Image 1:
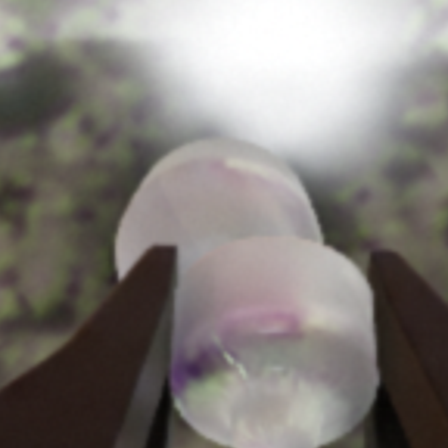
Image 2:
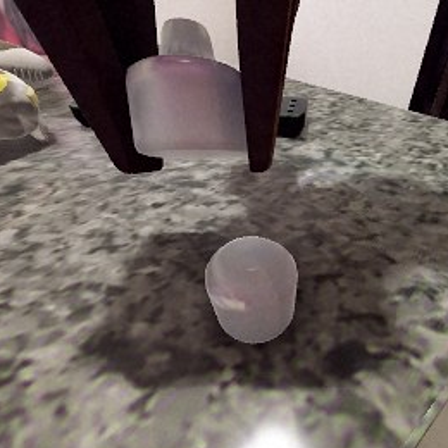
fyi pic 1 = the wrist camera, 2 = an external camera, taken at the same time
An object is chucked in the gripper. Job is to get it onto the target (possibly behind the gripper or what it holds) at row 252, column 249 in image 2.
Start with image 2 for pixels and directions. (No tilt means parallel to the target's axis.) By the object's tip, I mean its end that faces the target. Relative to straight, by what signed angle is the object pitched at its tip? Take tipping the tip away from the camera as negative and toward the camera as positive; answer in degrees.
+27°
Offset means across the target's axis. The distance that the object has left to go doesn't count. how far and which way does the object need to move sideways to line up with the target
8 mm right
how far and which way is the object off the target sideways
8 mm left
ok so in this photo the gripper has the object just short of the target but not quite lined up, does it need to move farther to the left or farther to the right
farther to the right
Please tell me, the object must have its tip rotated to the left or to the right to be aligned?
To the right.
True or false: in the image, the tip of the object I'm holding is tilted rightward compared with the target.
False
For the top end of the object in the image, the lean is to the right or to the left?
right
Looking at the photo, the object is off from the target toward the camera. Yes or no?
Yes
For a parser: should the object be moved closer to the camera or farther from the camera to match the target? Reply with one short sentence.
It should be moved farther from the camera.
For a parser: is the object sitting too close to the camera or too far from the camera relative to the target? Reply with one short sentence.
It is too close to the camera.
